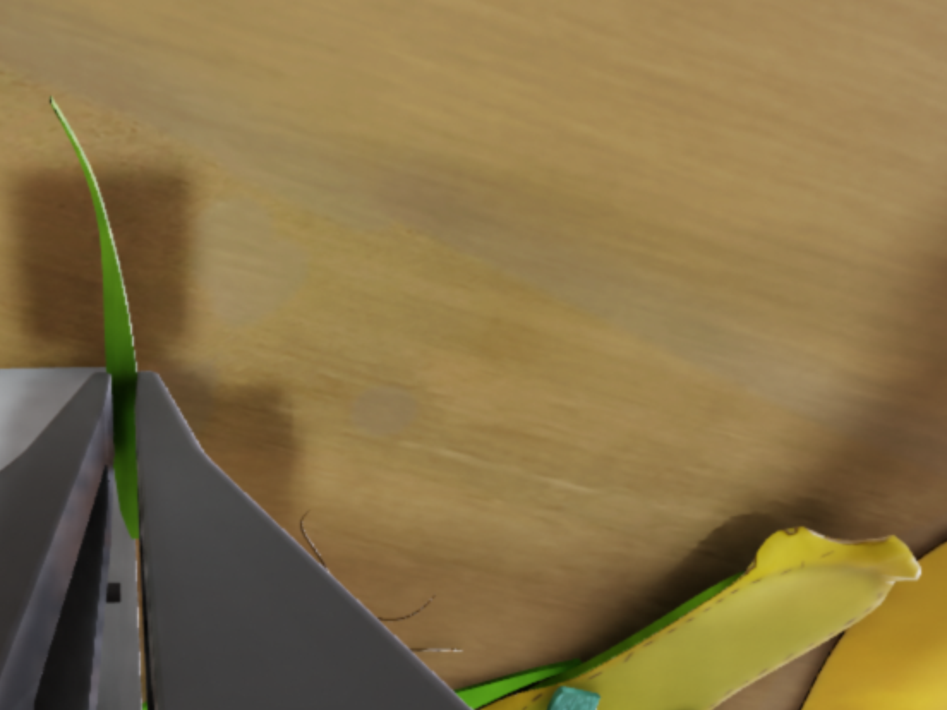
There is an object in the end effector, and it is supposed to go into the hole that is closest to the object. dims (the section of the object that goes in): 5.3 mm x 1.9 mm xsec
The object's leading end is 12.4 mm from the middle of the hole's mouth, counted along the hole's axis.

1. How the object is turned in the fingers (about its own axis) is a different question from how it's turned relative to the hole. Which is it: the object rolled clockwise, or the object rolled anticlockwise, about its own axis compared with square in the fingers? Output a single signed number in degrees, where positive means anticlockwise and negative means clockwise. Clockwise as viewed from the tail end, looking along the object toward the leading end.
2

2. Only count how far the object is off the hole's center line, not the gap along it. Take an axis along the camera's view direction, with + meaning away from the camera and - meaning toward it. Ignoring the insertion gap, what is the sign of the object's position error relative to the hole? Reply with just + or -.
+

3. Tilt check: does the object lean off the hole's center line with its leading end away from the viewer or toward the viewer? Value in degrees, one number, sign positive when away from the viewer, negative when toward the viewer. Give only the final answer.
1

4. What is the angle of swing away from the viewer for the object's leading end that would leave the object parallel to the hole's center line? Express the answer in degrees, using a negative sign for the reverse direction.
-1

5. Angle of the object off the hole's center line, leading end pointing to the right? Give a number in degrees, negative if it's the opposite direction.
5

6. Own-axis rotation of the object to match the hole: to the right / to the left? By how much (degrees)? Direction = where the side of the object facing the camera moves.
1° right

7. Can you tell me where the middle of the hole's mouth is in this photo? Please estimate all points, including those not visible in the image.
[100, 592]

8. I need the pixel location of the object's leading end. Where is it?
[137, 534]

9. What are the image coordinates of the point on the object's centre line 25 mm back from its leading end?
[124, 427]

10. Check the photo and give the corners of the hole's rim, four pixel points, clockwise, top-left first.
[80, 583], [120, 582], [120, 602], [79, 603]

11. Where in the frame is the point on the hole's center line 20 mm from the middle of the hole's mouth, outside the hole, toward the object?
[98, 513]

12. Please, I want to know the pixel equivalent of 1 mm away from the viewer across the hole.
4.7

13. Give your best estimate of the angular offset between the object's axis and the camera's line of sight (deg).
42

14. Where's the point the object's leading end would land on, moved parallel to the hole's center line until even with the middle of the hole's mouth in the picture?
[136, 582]

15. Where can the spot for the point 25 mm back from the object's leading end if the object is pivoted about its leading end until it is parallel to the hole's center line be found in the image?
[137, 425]
